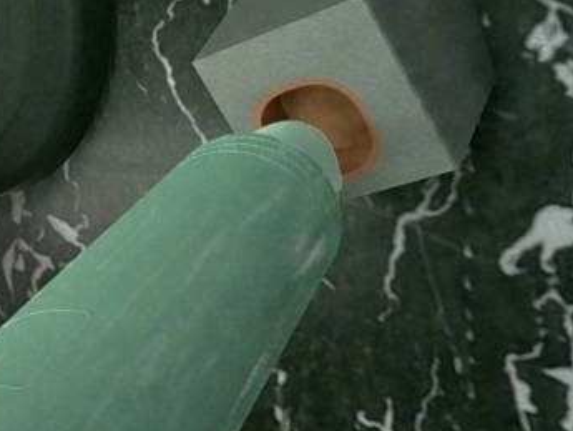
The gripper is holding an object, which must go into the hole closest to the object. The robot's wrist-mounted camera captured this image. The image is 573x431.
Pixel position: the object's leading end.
[295, 161]
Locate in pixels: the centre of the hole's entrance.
[315, 133]
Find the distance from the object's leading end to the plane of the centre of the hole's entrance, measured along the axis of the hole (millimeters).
14
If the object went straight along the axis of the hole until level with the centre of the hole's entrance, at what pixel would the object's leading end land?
[316, 125]
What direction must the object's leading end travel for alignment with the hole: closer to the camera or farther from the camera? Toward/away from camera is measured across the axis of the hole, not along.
farther
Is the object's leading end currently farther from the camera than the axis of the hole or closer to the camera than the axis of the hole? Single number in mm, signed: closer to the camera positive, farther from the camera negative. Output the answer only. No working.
2
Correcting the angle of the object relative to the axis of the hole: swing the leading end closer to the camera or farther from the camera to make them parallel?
closer
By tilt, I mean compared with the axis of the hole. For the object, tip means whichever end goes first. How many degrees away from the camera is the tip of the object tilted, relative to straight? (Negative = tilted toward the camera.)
18°
